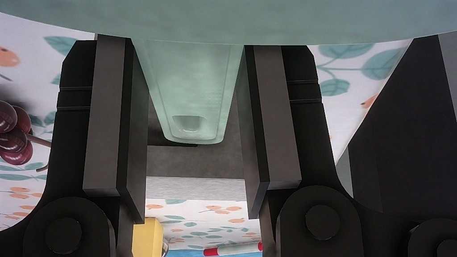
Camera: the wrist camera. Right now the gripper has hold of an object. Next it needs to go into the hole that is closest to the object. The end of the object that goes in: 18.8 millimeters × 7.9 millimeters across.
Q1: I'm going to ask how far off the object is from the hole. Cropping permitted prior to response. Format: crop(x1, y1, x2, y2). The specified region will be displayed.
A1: crop(110, 0, 340, 230)
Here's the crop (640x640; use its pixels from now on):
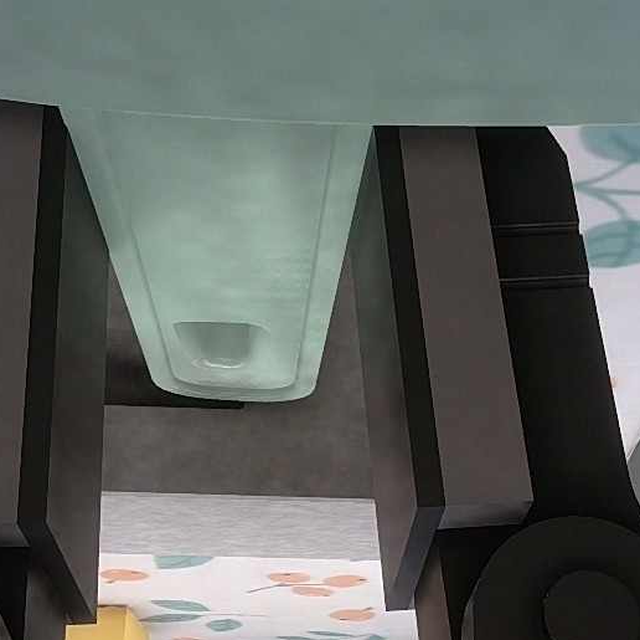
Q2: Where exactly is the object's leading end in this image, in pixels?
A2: [235, 369]
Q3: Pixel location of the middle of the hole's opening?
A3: [158, 367]
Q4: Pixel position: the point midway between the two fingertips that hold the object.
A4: [227, 178]
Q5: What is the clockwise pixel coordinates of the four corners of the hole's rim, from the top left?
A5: [74, 326], [247, 333], [244, 409], [67, 403]
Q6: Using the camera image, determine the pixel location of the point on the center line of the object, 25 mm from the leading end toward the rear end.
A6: [238, 305]
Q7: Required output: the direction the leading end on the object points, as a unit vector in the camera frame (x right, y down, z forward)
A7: [-0.08, 0.27, 0.96]
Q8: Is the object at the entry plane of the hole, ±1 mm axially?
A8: Yes
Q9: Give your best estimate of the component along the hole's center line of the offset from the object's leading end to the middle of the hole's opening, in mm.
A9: 0.5
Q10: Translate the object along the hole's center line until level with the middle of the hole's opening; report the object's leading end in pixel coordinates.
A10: [235, 371]
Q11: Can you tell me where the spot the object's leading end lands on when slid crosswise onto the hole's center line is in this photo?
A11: [158, 366]
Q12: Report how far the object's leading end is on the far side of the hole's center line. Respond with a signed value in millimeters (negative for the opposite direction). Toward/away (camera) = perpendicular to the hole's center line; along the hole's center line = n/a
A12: -1.2
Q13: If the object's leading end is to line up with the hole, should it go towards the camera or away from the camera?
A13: Away
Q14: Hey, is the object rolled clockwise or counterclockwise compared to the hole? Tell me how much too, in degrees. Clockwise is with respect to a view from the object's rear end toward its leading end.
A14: 1° clockwise
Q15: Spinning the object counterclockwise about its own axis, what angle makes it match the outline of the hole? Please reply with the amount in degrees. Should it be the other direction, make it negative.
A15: 1
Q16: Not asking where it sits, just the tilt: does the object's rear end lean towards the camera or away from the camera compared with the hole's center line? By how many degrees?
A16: 8° towards
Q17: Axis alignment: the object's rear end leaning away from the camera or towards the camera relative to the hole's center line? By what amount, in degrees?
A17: 8° towards
